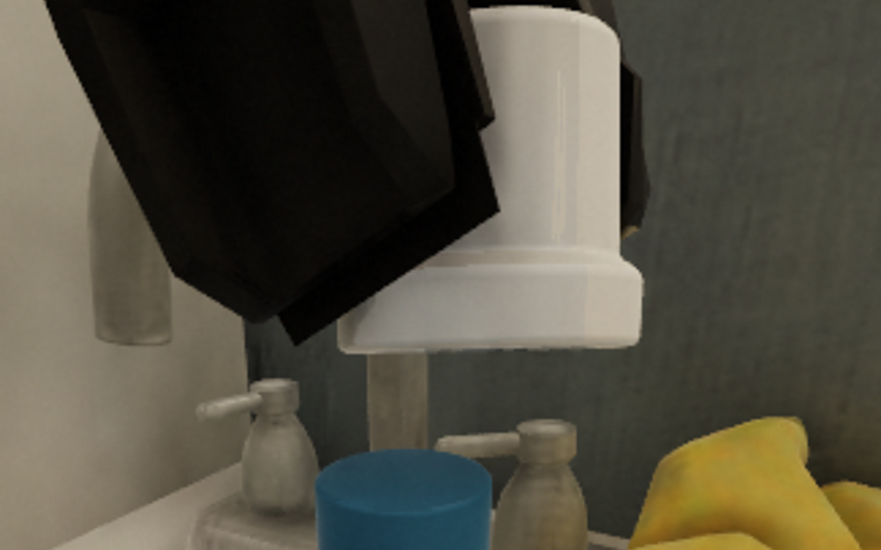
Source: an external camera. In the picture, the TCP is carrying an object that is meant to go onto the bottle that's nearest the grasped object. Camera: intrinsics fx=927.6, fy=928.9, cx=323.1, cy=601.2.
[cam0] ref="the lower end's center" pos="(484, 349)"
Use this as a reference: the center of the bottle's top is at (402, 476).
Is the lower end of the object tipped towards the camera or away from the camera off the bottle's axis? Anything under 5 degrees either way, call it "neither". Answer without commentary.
towards

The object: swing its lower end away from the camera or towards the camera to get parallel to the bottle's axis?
away

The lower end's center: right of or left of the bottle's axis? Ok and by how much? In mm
right, 6.9 mm

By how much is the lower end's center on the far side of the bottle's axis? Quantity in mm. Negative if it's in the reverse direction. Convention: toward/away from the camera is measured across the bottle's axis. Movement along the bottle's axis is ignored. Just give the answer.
6.3

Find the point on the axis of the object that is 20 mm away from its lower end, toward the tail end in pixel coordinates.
(490, 96)

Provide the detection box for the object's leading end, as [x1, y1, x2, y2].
[338, 345, 638, 353]

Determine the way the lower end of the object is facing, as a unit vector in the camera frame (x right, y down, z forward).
[0.02, 0.97, 0.25]

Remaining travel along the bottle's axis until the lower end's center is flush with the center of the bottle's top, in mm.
9.2 mm

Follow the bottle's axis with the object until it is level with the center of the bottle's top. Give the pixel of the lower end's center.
(480, 451)
